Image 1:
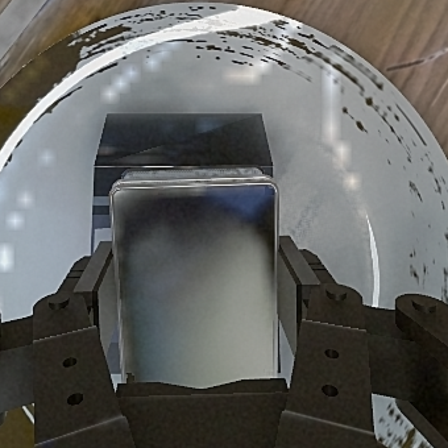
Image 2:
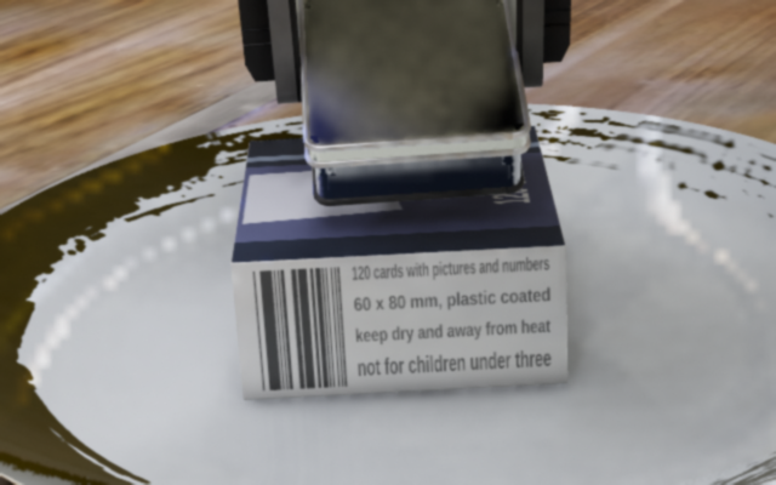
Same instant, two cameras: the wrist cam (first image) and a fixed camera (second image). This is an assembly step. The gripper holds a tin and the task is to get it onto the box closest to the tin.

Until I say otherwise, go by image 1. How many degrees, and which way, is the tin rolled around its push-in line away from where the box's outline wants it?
2° counterclockwise.
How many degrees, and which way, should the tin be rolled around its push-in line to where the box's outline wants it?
2° clockwise.
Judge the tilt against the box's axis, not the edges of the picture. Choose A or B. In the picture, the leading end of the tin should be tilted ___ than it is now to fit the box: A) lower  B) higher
A
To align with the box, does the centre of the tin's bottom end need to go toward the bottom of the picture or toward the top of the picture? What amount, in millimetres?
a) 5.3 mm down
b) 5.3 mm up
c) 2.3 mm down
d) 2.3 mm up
a
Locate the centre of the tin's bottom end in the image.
[195, 260]
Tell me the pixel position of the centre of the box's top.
[183, 264]
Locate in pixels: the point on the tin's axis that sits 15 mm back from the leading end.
[196, 285]
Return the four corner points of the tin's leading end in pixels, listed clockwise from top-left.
[121, 167], [264, 162], [263, 345], [132, 349]
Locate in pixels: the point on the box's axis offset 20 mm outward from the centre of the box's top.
[182, 274]
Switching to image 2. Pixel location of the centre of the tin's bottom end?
[409, 101]
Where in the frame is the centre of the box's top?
[394, 187]
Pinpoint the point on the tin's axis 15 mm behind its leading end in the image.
[407, 54]
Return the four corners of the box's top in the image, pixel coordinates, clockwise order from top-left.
[248, 139], [535, 124], [567, 244], [229, 262]
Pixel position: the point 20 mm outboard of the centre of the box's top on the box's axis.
[390, 112]
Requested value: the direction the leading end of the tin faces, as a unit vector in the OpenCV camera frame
[0.04, 0.71, 0.70]
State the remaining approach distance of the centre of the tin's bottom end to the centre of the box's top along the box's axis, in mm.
20.9 mm
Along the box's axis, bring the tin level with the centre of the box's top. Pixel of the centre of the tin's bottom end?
[413, 179]
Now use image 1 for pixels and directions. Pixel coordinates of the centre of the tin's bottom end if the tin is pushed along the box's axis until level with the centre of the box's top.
[194, 250]
